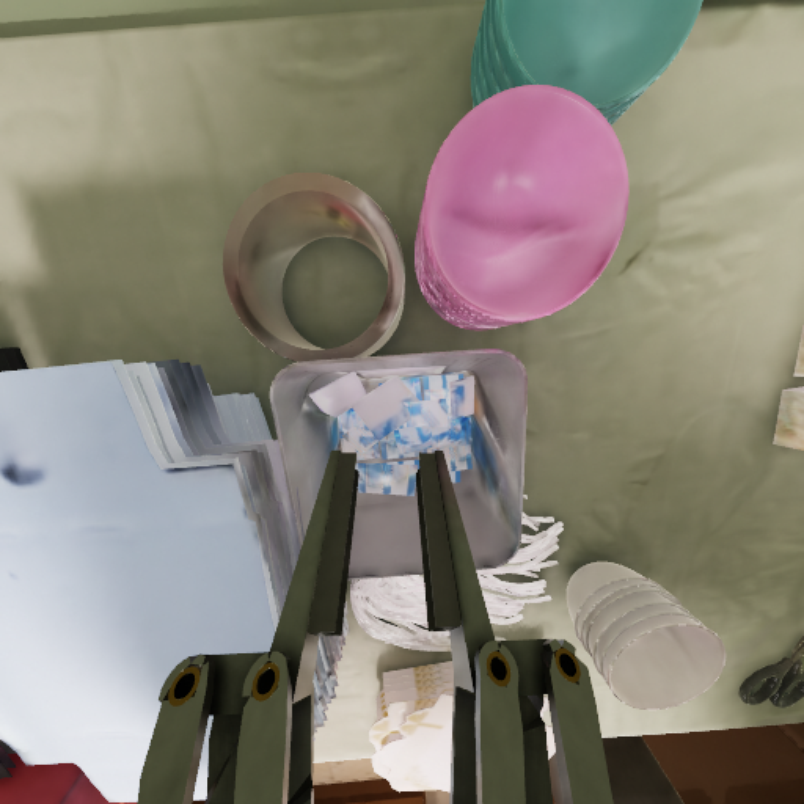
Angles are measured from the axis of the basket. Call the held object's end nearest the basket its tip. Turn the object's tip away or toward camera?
away
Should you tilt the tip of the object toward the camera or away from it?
away
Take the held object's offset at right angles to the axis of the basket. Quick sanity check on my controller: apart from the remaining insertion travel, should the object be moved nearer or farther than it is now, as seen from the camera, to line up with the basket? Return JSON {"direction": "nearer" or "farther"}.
{"direction": "farther"}
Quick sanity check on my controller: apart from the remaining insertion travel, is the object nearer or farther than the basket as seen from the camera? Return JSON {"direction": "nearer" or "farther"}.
{"direction": "nearer"}
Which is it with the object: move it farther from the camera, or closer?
Move it farther from the camera, 3.0 mm.
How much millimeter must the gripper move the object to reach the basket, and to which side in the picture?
10.2 mm to the right
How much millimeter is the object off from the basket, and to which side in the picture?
10.2 mm to the left
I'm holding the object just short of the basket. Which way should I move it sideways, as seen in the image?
Right.
